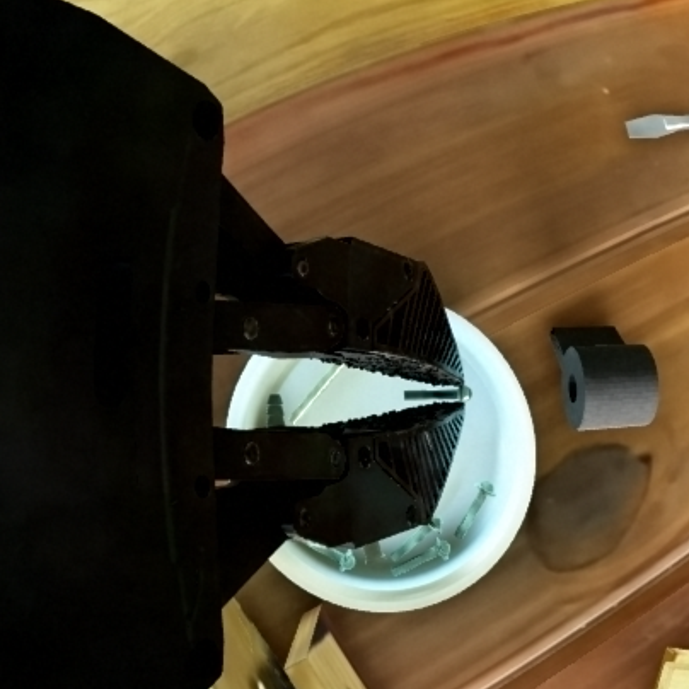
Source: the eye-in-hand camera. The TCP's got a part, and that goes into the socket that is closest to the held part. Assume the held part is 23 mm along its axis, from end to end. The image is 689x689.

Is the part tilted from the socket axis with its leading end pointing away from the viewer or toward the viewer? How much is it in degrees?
13° toward
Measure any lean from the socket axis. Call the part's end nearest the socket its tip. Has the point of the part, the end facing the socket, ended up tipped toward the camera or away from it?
Toward the camera
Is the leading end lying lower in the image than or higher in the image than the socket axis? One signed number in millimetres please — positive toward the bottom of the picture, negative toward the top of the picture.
0.1
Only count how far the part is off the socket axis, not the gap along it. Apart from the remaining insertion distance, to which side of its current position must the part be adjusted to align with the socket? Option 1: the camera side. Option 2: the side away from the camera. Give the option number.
1
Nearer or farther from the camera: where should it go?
nearer
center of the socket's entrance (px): [572, 388]
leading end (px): [472, 393]
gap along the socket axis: 31.7 mm
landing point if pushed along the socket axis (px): [565, 388]
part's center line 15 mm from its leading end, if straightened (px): [426, 395]
